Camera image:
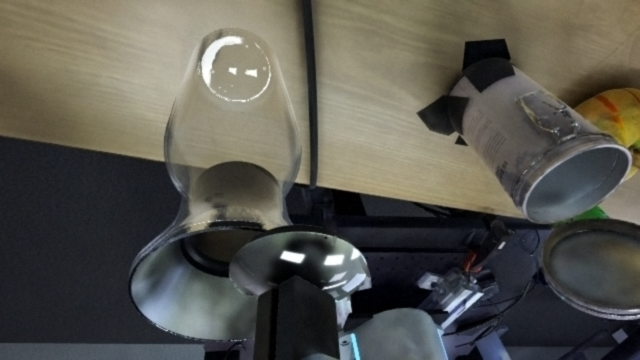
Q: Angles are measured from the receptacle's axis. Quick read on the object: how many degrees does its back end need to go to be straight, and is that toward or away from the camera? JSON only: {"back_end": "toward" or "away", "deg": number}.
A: {"back_end": "toward", "deg": 5}

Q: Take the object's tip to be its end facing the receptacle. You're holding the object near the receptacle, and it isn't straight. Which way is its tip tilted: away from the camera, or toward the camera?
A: toward

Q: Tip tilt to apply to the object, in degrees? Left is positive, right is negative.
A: +6°

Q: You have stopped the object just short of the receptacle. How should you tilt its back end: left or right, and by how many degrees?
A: Right, 6°

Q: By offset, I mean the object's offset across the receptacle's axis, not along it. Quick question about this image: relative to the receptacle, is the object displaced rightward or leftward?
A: It's displaced rightward.

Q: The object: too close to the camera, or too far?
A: Too close

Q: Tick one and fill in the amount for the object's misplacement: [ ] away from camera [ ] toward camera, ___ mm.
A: Toward camera, 26 mm
